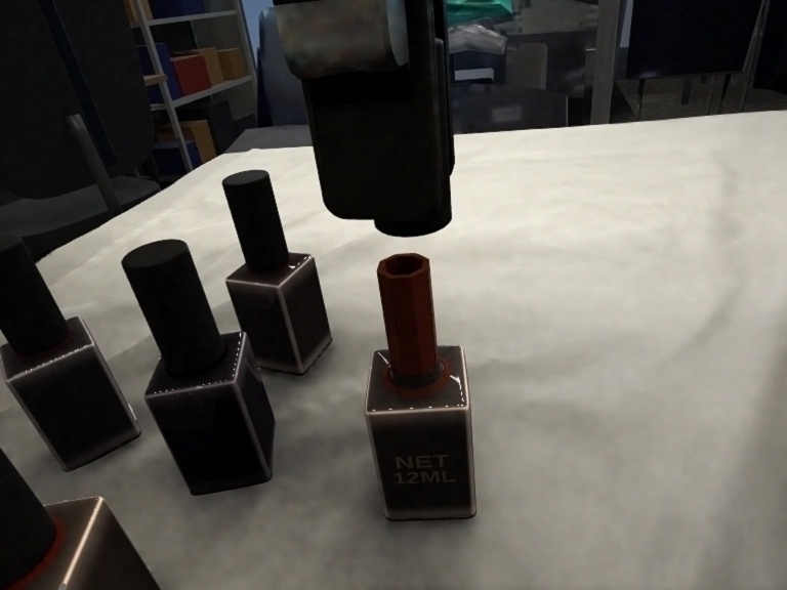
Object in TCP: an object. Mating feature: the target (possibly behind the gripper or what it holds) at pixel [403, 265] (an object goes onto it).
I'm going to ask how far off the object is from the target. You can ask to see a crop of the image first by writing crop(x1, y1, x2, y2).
crop(330, 180, 480, 330)
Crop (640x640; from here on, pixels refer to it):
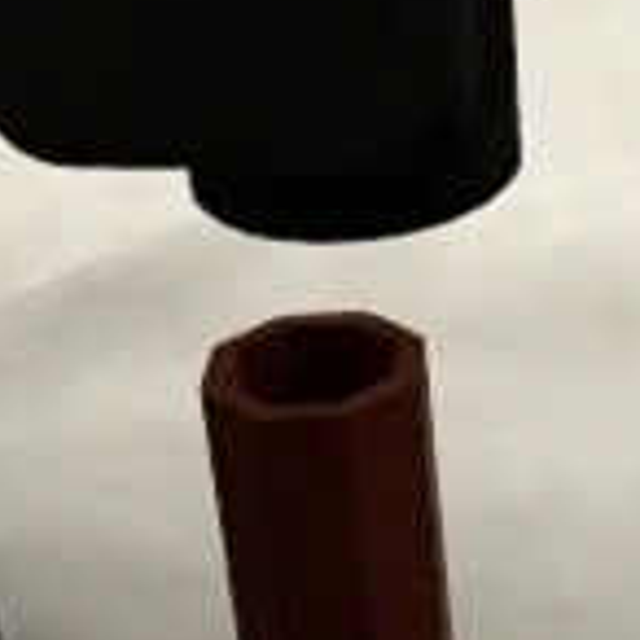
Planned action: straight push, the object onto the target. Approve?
No. Shift the object 3.3 mm to the left and 2.2 mm further from the camera. Then slide it straight on.
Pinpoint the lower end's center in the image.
(355, 173)
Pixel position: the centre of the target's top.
(313, 362)
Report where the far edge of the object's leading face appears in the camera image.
(346, 111)
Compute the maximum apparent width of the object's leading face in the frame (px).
332
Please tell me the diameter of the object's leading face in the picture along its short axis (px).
134
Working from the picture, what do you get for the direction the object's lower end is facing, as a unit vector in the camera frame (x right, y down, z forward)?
[0.10, 0.85, 0.52]
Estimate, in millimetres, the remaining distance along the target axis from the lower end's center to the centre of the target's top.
11.6 mm
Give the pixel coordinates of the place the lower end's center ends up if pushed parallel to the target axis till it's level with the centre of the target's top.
(376, 374)
